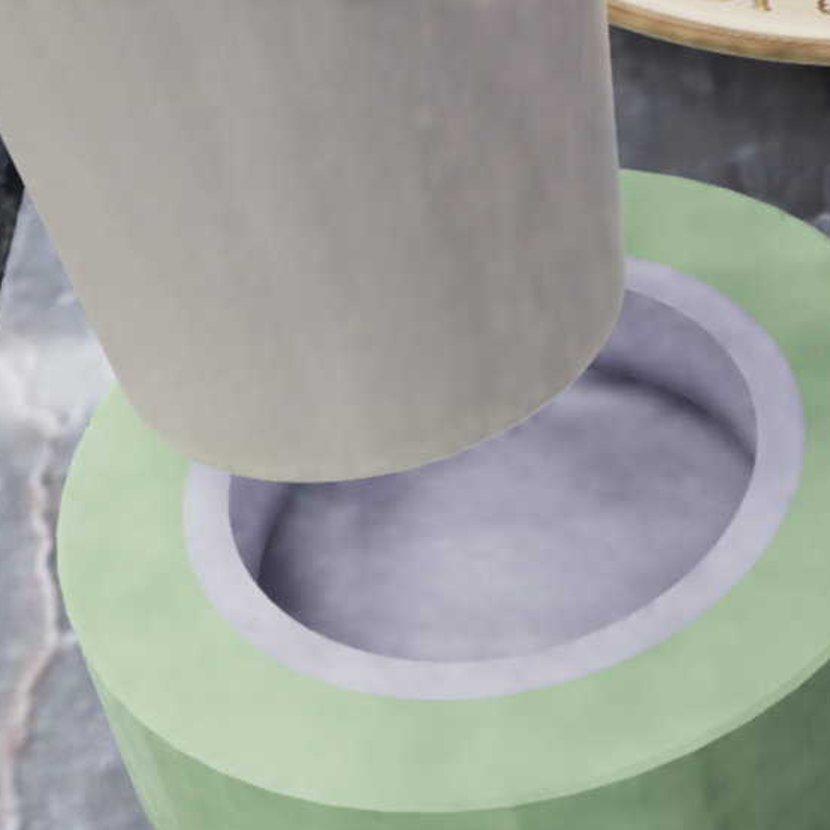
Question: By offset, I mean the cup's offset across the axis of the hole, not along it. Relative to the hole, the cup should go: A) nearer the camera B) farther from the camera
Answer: A

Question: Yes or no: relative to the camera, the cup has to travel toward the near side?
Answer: Yes

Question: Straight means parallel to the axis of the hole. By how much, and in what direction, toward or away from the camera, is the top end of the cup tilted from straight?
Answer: 7° away from the camera

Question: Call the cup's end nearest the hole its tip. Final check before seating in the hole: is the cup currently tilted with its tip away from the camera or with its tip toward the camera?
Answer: It is tilted with its tip 7° toward the camera.

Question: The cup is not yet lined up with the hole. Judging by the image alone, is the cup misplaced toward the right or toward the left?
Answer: Toward the left

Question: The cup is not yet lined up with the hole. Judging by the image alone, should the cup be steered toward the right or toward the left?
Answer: Toward the right

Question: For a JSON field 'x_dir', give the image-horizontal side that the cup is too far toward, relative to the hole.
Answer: left
